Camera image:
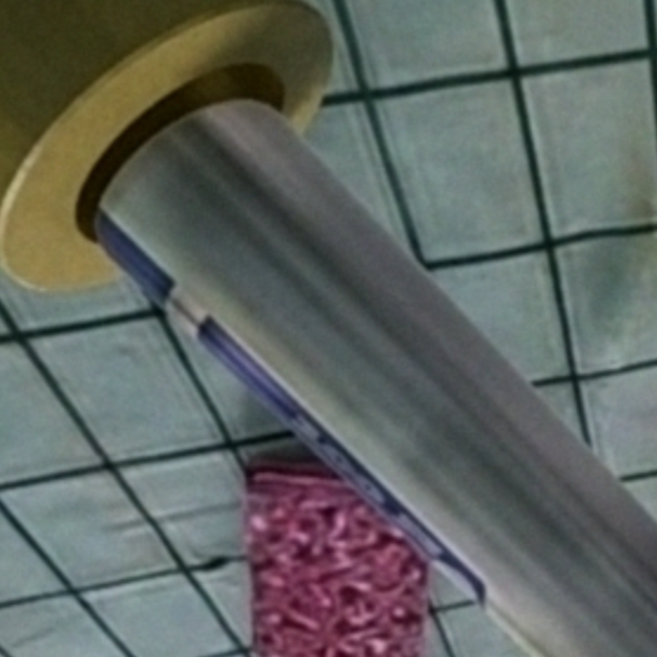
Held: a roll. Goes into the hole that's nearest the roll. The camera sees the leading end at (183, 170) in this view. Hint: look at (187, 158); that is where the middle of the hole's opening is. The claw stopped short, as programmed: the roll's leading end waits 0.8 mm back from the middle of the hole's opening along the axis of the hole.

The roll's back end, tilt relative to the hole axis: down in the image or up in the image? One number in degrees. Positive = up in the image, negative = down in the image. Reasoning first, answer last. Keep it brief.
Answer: Leading end at (183, 170)
50 mm back along its center line: (396, 385)
If it were straight, that would be at (398, 383)
The difference has a component of 3.5 px down in the image
At about 5.32 px/mm, that's 3.5 / 5.32 = 0.7 mm
Its back end leans asin(0.7 / 50) = 1° that way, so its leading end points up in the image
So: -1

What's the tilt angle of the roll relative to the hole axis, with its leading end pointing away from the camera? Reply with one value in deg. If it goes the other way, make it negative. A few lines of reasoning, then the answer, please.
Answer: If it were straight, the roll would be seen about 69° from end-on
It's seen about 69° from end-on
Its back end leans 69 - 69 = 0°
So: 0

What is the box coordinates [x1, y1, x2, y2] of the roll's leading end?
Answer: [88, 92, 266, 242]

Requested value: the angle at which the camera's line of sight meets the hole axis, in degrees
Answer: 69 degrees

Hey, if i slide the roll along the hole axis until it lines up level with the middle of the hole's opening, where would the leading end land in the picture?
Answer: (179, 166)

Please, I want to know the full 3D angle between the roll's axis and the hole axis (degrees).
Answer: 1 degree
